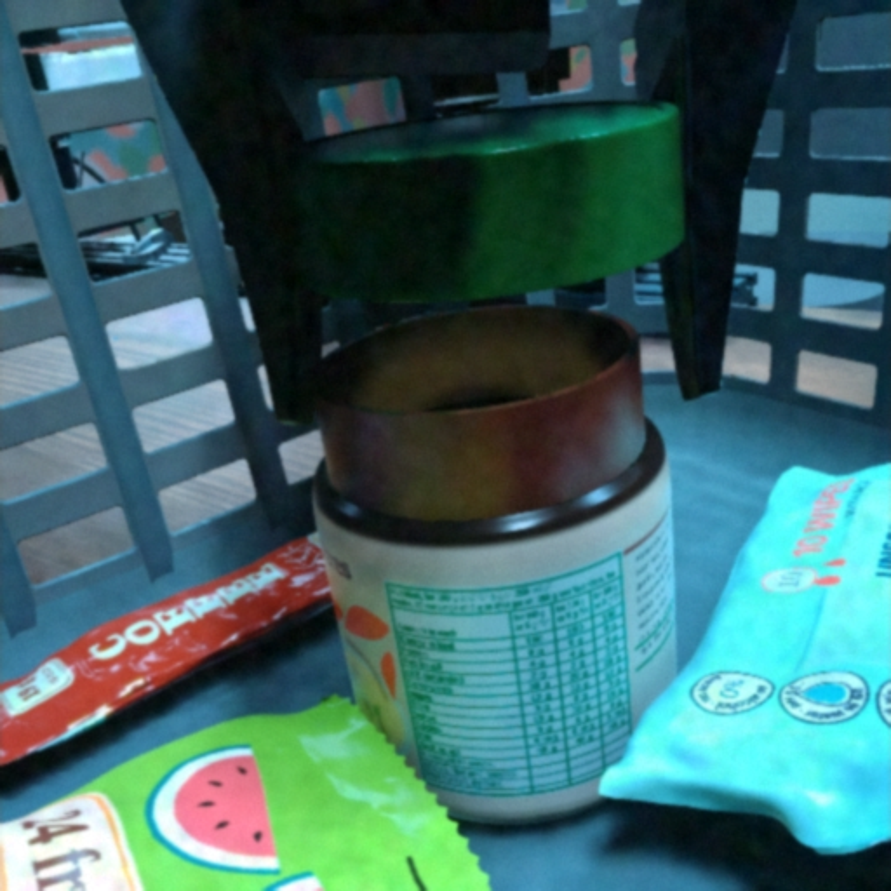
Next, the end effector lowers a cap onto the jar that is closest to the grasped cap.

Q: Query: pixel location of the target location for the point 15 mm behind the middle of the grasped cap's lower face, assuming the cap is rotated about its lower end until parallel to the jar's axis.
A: [476, 161]
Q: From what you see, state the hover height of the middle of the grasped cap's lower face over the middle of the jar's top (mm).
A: 17.5 mm
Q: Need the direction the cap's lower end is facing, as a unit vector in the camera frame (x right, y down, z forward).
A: [0.12, 0.91, 0.39]
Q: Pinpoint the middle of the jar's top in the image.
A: [472, 352]
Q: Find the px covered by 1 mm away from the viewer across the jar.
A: 1.7
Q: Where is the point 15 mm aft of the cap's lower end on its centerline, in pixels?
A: [478, 161]
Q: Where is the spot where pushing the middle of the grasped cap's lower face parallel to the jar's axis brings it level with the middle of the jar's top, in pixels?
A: [498, 344]
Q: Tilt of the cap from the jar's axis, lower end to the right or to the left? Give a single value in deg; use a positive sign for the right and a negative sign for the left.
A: -1
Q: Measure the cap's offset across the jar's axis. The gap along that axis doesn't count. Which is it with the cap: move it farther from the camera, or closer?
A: Move it closer to the camera, 2.9 mm.
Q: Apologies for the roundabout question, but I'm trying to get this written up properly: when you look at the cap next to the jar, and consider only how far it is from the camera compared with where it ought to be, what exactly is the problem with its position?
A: It's too far from the camera
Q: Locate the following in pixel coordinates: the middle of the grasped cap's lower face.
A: [487, 249]
